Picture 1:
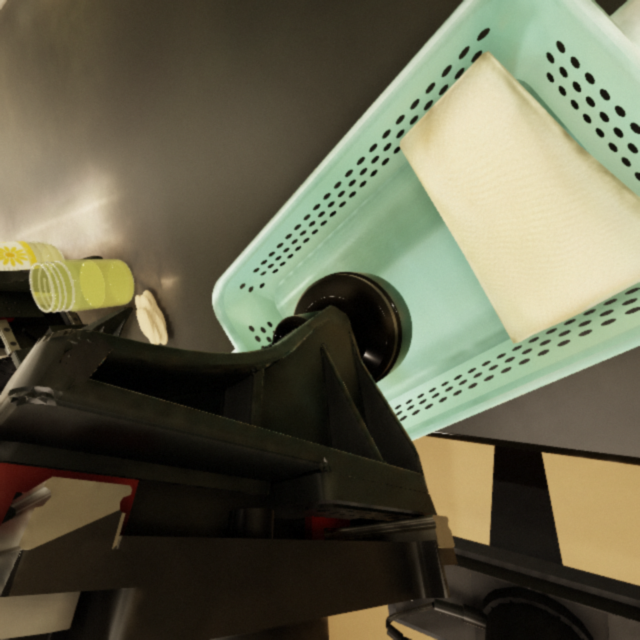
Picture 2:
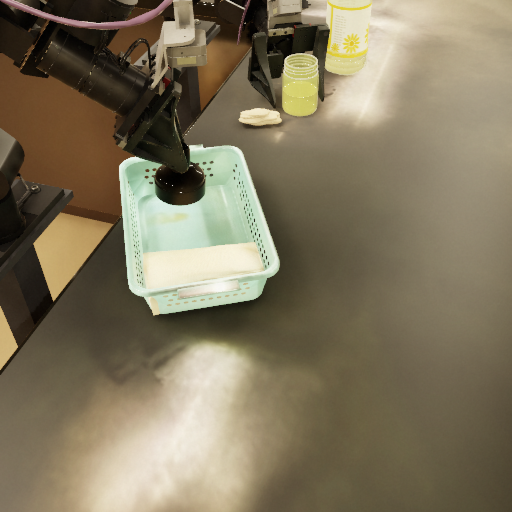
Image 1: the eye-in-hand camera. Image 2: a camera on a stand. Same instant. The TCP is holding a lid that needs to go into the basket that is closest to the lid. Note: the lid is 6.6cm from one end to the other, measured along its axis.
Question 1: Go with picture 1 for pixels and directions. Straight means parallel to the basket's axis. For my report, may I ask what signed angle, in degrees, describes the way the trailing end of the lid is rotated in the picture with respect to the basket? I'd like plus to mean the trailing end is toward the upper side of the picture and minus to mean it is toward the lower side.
+4°
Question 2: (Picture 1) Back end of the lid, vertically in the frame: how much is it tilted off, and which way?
4°, up
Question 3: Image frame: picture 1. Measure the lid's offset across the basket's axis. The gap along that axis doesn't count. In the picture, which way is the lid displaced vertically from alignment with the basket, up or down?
Down
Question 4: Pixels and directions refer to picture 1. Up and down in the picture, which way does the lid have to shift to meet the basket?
Up
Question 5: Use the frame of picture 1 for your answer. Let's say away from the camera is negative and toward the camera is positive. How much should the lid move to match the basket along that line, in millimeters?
+23.0 mm
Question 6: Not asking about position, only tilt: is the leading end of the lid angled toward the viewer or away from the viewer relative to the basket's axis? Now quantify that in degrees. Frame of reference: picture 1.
toward, 1 degree
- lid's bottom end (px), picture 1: [358, 327]
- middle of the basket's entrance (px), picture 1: [388, 285]
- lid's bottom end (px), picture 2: [180, 190]
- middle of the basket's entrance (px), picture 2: [192, 208]
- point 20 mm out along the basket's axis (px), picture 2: [190, 196]
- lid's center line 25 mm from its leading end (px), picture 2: [179, 174]
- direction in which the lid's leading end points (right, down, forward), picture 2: [-0.06, 0.73, 0.68]
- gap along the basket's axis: 11.8 mm
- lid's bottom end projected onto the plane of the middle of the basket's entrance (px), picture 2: [181, 197]
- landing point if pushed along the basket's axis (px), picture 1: [365, 323]
